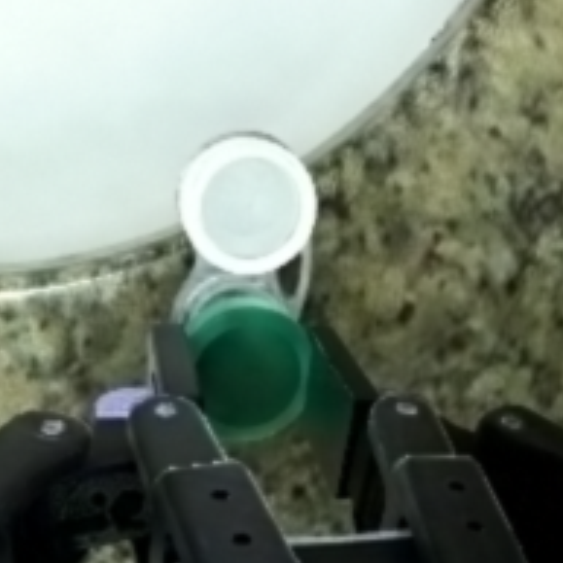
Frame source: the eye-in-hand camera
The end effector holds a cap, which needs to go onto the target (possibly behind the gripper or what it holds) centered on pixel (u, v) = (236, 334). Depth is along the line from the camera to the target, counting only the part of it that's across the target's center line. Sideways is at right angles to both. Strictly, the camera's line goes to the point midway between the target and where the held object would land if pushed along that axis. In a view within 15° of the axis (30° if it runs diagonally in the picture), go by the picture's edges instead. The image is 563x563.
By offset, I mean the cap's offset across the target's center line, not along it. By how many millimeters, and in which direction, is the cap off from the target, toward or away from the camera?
1.5 mm away from the camera
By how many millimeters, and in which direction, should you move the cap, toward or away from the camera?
1.5 mm toward the camera
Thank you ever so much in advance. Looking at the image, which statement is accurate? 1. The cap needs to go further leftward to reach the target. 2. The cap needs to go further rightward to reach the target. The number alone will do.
2
